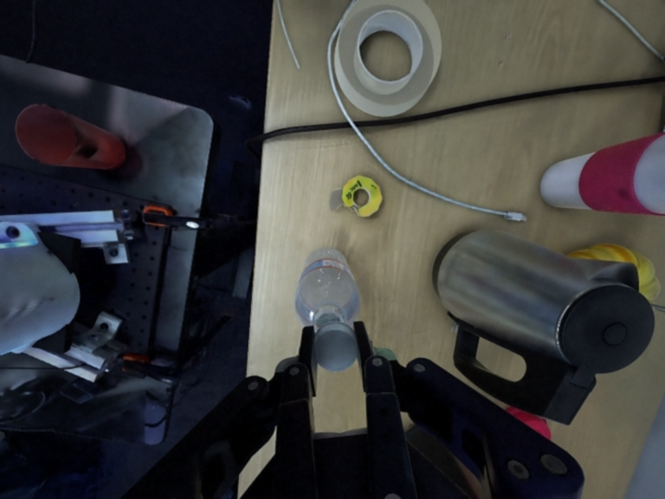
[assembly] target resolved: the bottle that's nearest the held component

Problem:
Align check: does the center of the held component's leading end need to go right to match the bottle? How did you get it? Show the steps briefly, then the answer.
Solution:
Leading end at [335, 342], bottle at [328, 325]
Gap along the axis ≈ 26.0 mm
Pushed straight on, it lands at [333, 323]
Its miss has a component of 5.4 px right
Scale that way ≈ 1.31 px/mm
Offset = 5.4 / 1.31 = 4.1 mm
Answer: no
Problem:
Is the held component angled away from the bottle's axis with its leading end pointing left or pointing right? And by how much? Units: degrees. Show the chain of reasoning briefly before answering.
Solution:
Leading end at [335, 342]
10 mm back along its center line: [335, 349]
If it were straight, that would be at [336, 350]
The difference has a component of 0.4 px left
At about 1.61 px/mm, that's 0.4 / 1.61 = 0.2 mm
Its rear end leans asin(0.2 / 10) = 1° that way, so its leading end points right
Answer: right, 1 degree
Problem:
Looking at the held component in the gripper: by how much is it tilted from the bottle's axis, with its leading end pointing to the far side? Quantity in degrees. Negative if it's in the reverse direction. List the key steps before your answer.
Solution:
If it were straight, the held component would be seen about 30° from end-on
It's seen about 25° from end-on
Its rear end leans 30 - 25 = 5° to the near side, so its leading end points to the far side
Answer: +5
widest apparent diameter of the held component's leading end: 44 px
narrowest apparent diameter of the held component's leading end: 42 px
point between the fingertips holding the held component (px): [334, 336]
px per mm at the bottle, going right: 1.3
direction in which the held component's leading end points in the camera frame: [-0.01, -0.07, 1.00]
